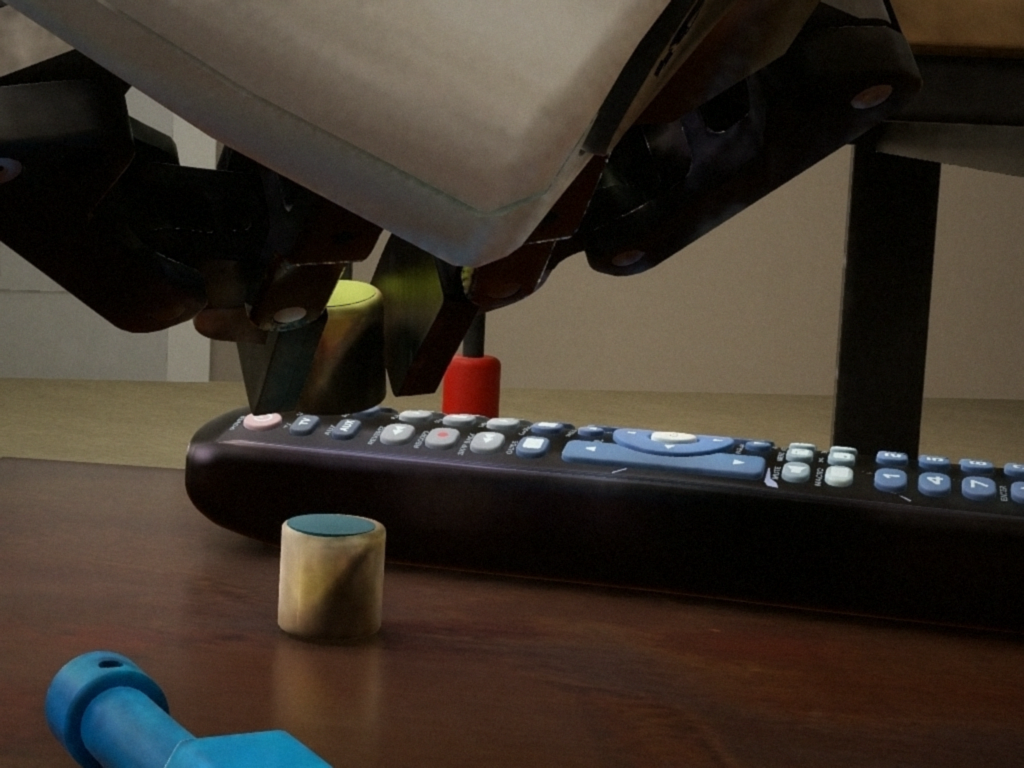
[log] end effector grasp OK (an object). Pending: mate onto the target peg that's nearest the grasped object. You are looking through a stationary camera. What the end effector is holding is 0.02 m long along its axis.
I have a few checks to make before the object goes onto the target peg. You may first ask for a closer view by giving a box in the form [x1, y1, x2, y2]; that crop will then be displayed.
[80, 150, 500, 570]
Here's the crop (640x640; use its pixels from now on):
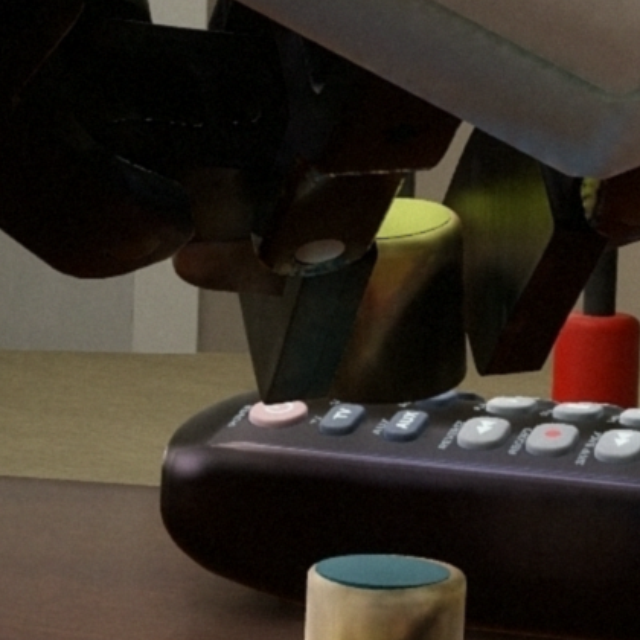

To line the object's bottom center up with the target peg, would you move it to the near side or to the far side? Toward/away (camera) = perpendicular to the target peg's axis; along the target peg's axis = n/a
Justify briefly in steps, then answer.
Bottom at (386, 379), target peg at (387, 567)
Gap along the axis ≈ 21.4 mm
Pushed straight on, it lands at (377, 563)
Its miss has a component of 4.0 px to the far side
Scale that way ≈ 1.85 px/mm
Offset = 4.0 / 1.85 = 2.2 mm
=> Near side

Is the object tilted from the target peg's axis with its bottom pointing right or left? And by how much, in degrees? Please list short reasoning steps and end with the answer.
Bottom at (386, 379)
10 mm back along its center line: (383, 296)
If it were straight, that would be at (390, 293)
The difference has a component of 7.4 px left
At about 8.84 px/mm, that's 7.4 / 8.84 = 0.8 mm
Its rear end leans asin(0.8 / 10) = 5° that way, so its bottom points right
=> Right, 5 deg

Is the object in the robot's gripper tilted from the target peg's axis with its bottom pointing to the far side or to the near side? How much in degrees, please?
Far side, 11 deg
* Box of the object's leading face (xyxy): [305, 353, 466, 407]
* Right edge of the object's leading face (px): (467, 377)
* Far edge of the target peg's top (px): (388, 551)
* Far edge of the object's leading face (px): (386, 353)
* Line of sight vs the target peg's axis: 78 deg
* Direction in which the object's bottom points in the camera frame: [0.01, 0.94, 0.33]
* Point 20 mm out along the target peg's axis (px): (396, 395)
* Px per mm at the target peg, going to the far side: 1.9
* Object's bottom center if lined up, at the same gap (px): (396, 383)
